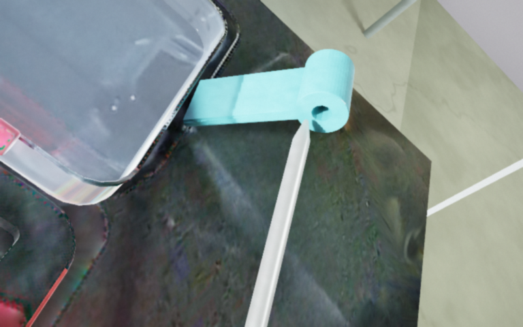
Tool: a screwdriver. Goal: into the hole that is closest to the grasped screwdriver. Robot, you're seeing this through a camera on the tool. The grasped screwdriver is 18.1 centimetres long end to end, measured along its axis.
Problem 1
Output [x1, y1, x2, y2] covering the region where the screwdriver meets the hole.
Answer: [240, 80, 370, 210]
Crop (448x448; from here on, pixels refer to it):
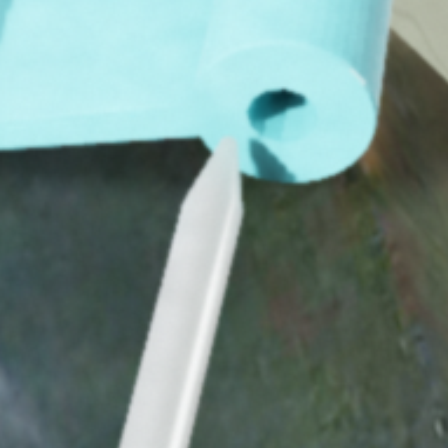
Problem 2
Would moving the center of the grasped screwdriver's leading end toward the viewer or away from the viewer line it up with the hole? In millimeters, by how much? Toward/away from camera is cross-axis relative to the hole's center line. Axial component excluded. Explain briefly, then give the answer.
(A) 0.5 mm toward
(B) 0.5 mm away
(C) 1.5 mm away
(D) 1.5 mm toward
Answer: Leading end at [229, 141], hole at [282, 116]
Gap along the axis ≈ 3.2 mm
Pushed straight in, it lands at [234, 118]
Its miss has a component of 11.5 px away from the viewer
Scale that way ≈ 7.85 px/mm
Offset = 11.5 / 7.85 = 1.5 mm
Final answer: D
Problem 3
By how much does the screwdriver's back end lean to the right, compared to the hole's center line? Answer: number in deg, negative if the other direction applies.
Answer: -2
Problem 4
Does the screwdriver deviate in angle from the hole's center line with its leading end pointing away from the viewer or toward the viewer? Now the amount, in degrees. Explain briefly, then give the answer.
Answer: Leading end at [229, 141]
30 mm back along its center line: [159, 412]
If it were straight, that would be at [178, 386]
The difference has a component of 33.2 px away from the viewer
At about 7.38 px/mm, that's 33.2 / 7.38 = 4.5 mm
Its back end leans asin(4.5 / 30) = 9° that way, so its leading end points toward the viewer
Final answer: Toward, 9 deg
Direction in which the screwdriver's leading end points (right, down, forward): [0.24, -0.81, 0.53]
